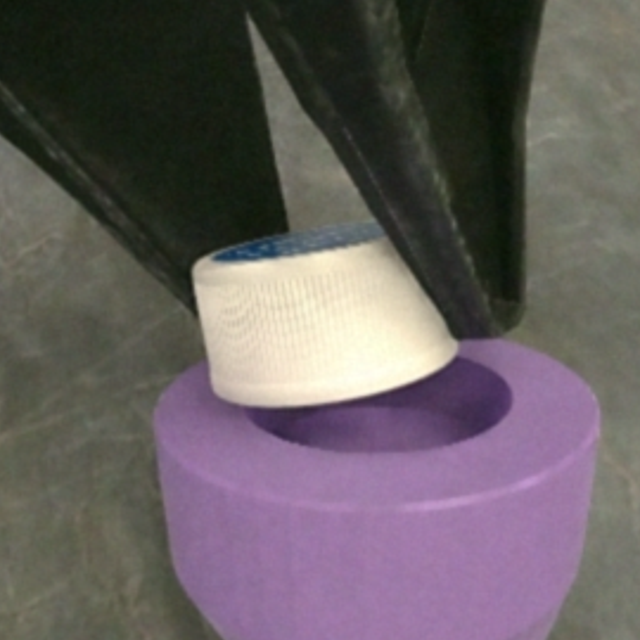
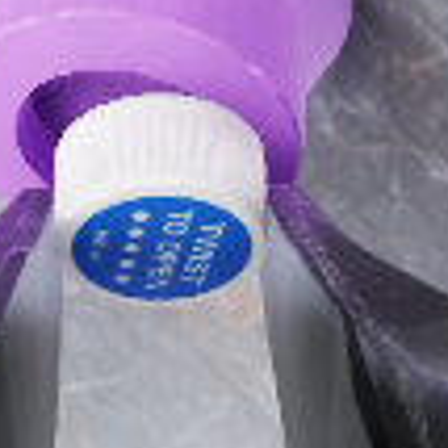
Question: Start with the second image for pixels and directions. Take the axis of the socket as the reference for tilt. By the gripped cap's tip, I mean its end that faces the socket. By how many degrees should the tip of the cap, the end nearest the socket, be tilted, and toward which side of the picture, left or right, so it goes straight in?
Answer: 9° to the right
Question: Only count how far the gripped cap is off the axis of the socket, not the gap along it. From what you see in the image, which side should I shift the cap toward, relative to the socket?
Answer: The left
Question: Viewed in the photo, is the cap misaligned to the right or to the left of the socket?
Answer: Right
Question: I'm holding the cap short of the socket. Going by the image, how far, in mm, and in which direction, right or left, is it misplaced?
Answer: 5.9 mm, right
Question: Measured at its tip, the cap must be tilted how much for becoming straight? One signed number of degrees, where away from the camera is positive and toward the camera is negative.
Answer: -2°
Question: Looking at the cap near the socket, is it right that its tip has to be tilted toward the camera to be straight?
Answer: Yes
